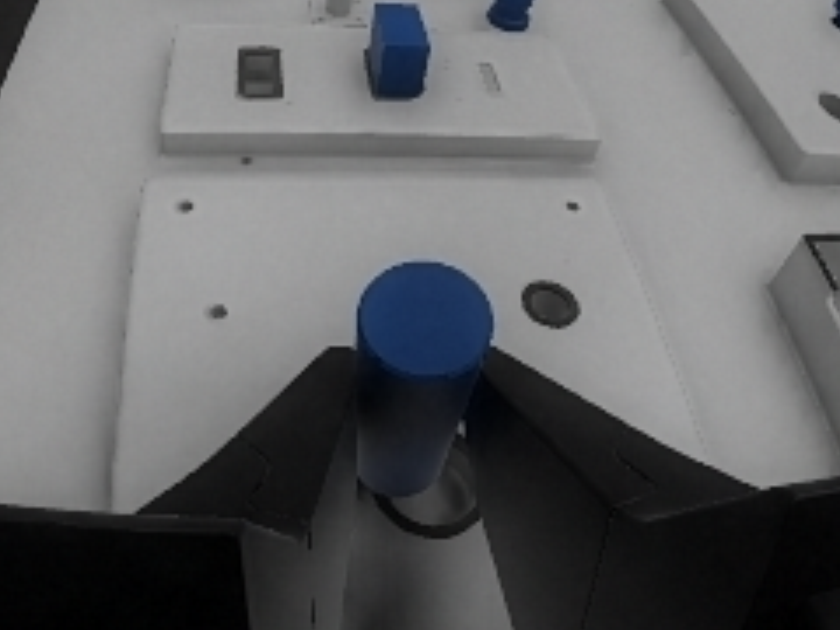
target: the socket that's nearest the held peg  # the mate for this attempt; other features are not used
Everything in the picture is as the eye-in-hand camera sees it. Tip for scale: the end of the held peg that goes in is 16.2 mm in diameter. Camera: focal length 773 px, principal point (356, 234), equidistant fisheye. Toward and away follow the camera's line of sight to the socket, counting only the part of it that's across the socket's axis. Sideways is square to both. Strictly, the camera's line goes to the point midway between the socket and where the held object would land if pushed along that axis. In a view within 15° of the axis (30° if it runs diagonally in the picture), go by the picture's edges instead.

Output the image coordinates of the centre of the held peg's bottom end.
(397, 453)
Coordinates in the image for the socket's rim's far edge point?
(446, 440)
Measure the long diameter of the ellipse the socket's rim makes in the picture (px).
98 px
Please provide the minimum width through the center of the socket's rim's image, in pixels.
86 px
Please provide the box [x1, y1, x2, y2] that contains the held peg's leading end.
[350, 410, 444, 498]
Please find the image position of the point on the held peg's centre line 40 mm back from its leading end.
(417, 352)
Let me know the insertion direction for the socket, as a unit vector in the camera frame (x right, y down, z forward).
[-0.10, 0.68, 0.73]
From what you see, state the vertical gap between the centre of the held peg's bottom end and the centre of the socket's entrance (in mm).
3 mm
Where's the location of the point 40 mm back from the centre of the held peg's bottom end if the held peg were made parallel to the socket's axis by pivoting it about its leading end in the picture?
(439, 316)
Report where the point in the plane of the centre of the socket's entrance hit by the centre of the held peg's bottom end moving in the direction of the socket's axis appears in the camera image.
(395, 460)
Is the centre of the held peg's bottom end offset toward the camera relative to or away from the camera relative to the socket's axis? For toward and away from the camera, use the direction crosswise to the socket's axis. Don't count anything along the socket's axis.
away
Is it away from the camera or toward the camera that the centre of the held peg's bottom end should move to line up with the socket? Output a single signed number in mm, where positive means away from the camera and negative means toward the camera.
-1
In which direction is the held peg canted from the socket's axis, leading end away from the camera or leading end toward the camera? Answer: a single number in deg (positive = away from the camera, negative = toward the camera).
+9.0
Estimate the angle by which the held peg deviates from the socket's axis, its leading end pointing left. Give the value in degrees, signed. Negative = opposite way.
-1.4
